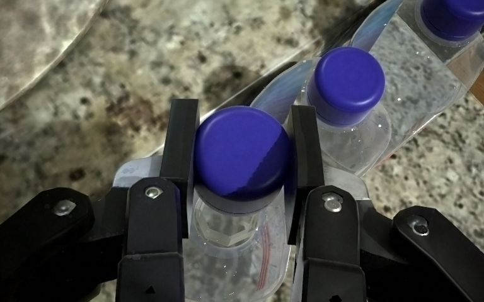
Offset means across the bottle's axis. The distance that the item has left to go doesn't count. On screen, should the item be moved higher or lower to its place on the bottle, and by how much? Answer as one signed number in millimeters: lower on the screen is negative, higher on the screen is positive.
-6 mm
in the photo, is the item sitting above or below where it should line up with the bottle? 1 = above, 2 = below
1
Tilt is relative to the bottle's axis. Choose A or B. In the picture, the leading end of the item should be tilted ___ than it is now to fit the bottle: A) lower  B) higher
B
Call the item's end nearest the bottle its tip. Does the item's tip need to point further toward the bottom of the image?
No
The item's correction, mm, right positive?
-1 mm
